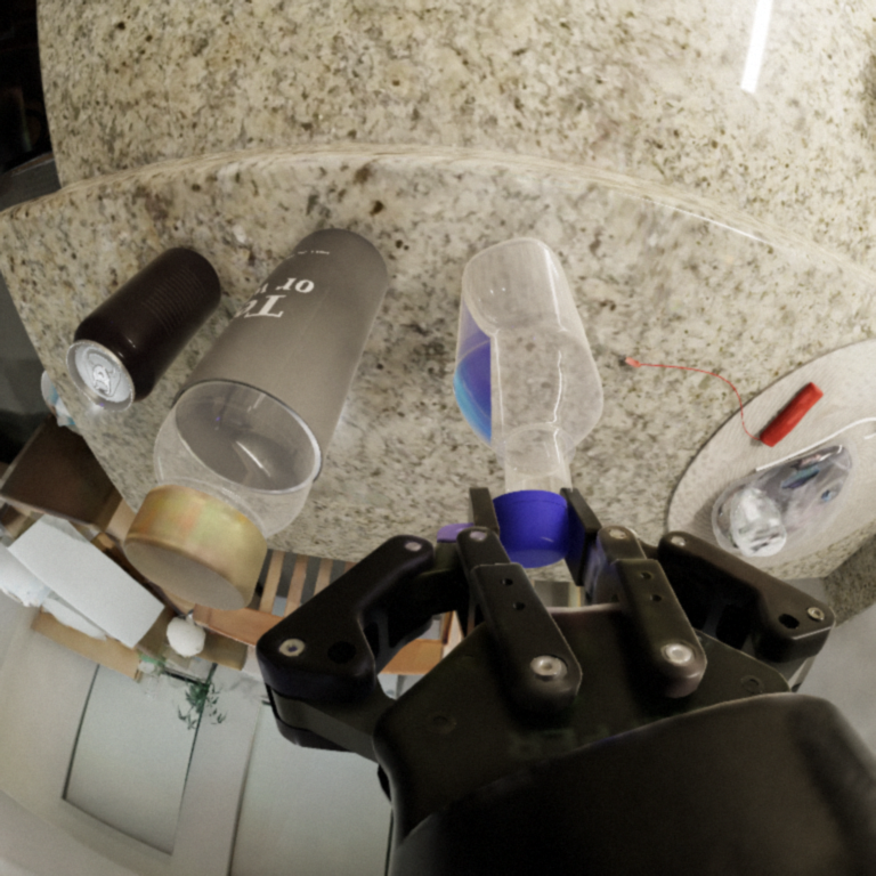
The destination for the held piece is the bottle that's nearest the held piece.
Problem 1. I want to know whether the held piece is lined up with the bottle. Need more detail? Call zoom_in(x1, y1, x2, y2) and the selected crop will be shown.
zoom_in(450, 430, 610, 590)
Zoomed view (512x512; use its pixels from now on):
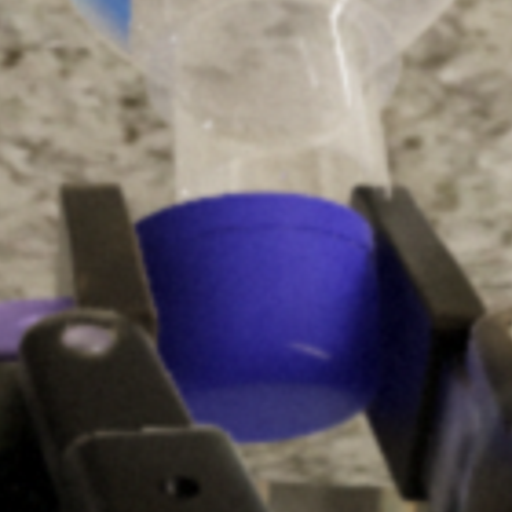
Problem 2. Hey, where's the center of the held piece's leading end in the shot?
x=242, y=248
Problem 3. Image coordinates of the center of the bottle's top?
x=283, y=207
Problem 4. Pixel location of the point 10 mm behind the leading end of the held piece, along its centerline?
x=247, y=330
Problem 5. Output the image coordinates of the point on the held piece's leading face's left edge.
x=112, y=258
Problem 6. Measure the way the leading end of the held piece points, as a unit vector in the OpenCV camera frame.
[0.03, -0.84, 0.54]
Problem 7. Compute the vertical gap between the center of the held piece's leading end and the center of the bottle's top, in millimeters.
5
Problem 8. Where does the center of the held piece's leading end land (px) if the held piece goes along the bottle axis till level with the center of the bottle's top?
x=240, y=210
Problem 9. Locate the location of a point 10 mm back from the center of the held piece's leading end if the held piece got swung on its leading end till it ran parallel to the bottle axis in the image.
x=246, y=322
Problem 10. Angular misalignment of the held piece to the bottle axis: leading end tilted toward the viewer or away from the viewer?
Toward
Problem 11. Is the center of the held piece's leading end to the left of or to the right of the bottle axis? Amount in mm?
5 mm left
